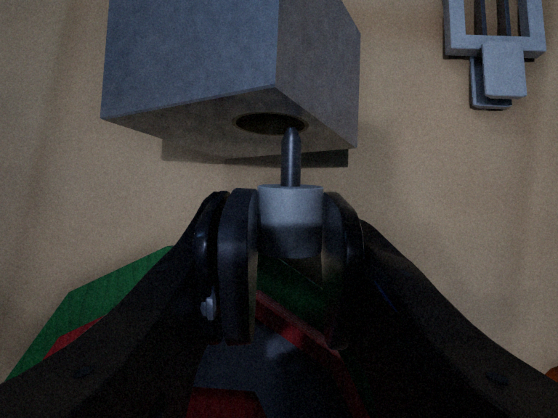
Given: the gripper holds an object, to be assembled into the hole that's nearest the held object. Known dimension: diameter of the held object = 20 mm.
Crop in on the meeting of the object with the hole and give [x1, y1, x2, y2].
[130, 30, 390, 290]
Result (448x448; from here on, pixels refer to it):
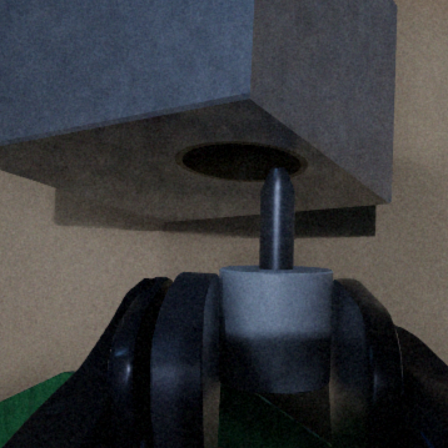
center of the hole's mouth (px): [241, 163]
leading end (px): [278, 167]
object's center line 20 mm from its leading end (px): [275, 283]
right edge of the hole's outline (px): [301, 166]
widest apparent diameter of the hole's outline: 119 px
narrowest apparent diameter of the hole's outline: 36 px
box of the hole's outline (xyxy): [182, 143, 300, 180]
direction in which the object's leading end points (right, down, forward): [0.02, -0.99, -0.14]
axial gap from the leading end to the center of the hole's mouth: 2 mm
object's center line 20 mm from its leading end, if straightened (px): [273, 283]
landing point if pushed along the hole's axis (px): [278, 159]

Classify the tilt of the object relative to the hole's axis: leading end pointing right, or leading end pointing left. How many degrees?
left, 2°

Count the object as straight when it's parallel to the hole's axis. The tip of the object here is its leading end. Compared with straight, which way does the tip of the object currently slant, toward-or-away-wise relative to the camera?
Toward the camera

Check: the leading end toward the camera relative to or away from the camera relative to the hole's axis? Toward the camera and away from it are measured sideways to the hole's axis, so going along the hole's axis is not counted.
toward

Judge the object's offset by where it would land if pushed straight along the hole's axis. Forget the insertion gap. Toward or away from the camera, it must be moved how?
Away from the camera
